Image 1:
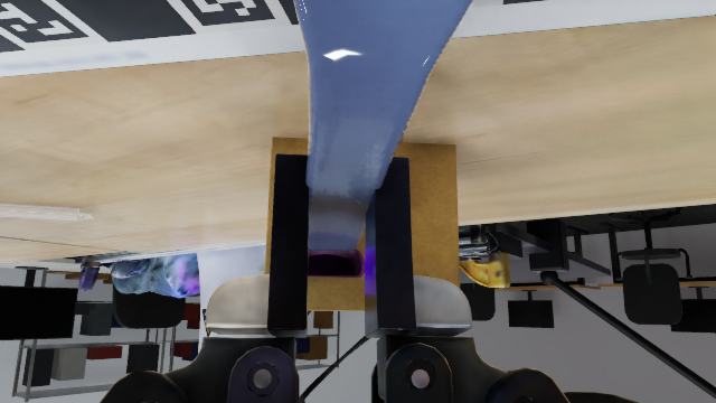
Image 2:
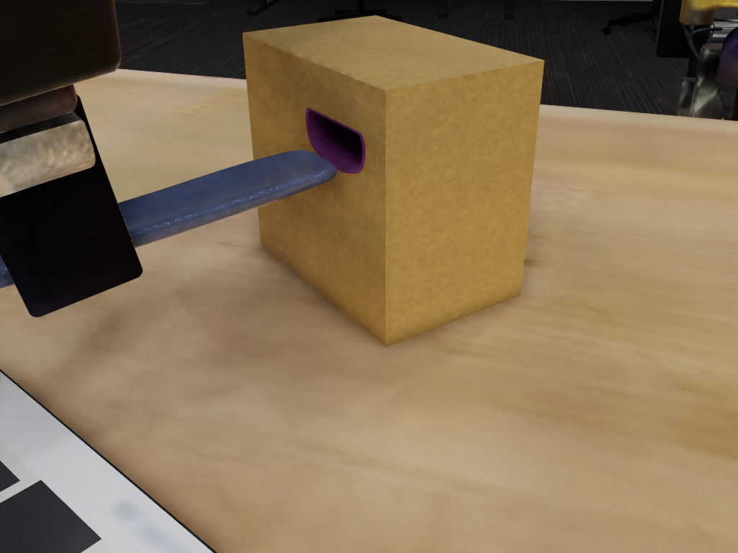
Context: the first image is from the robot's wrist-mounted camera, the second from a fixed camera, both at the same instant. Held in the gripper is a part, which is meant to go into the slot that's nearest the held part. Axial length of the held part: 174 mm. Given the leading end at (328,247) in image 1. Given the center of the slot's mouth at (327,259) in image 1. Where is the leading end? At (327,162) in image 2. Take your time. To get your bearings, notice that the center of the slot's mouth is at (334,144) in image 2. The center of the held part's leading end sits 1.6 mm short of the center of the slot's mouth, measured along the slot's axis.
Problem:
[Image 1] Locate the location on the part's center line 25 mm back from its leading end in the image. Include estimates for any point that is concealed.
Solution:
(332,228)
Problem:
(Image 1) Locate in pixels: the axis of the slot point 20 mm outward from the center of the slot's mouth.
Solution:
(329,253)
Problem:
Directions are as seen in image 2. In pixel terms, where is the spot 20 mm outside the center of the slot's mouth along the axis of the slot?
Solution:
(254,162)
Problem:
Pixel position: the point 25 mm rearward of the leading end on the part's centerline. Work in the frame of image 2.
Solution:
(228,195)
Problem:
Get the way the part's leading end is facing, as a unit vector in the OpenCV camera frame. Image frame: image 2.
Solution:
[0.84, -0.35, 0.42]
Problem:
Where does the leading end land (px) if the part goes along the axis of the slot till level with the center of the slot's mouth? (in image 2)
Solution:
(334,161)
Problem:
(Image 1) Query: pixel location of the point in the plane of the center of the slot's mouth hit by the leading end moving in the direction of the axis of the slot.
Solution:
(328,247)
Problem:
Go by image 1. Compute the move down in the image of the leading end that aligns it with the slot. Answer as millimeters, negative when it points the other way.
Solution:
+4.1
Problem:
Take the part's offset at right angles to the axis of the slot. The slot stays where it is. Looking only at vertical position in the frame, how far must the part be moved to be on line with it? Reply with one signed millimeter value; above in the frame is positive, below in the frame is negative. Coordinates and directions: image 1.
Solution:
-4.1 mm
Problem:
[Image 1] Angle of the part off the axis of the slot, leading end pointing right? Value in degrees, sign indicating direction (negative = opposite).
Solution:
-1
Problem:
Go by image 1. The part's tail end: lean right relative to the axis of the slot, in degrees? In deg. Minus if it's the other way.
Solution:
+1
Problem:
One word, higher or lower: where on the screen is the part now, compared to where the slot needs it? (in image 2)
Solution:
lower
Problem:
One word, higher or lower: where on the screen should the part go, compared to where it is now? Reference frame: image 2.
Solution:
higher
